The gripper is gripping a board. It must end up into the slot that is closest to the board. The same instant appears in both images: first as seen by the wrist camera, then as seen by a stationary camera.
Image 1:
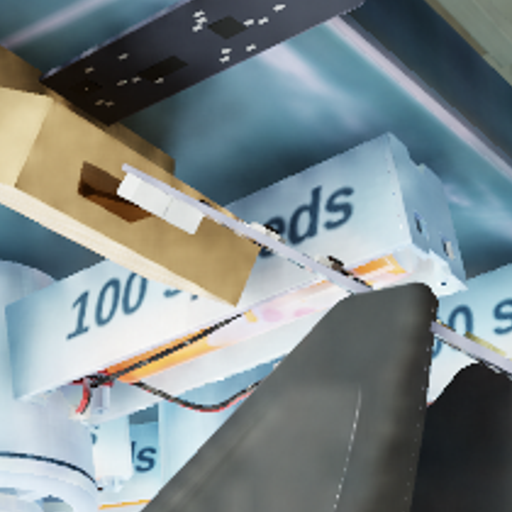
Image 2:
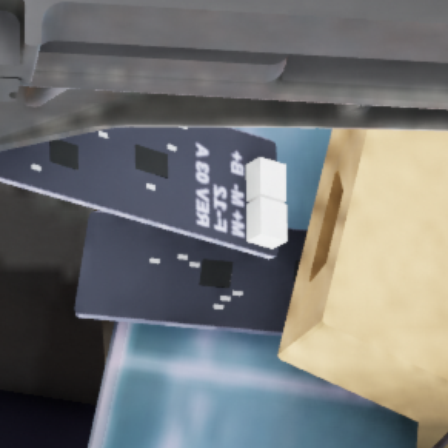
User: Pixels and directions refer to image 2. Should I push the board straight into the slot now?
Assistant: Not yet. Swing the board's rear end 7° up in the image and 17° farther from the camera, pivoting on its leading end. Move the board 2 mm closer to the camera. Then push it straight in.
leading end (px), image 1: (162,201)
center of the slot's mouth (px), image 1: (119,198)
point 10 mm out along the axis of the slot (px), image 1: (161,210)
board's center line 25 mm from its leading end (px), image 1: (240,243)
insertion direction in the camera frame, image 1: [-0.73, -0.15, 0.67]
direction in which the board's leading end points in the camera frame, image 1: [-0.49, -0.20, 0.85]
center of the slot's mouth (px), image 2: (329,221)
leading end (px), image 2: (282,196)
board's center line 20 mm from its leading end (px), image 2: (177,164)
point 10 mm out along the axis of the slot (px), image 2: (273,195)
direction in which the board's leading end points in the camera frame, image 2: [0.81, 0.22, 0.54]
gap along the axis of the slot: 8 mm
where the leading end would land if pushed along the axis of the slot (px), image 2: (326,217)
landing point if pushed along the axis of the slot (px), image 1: (129,192)
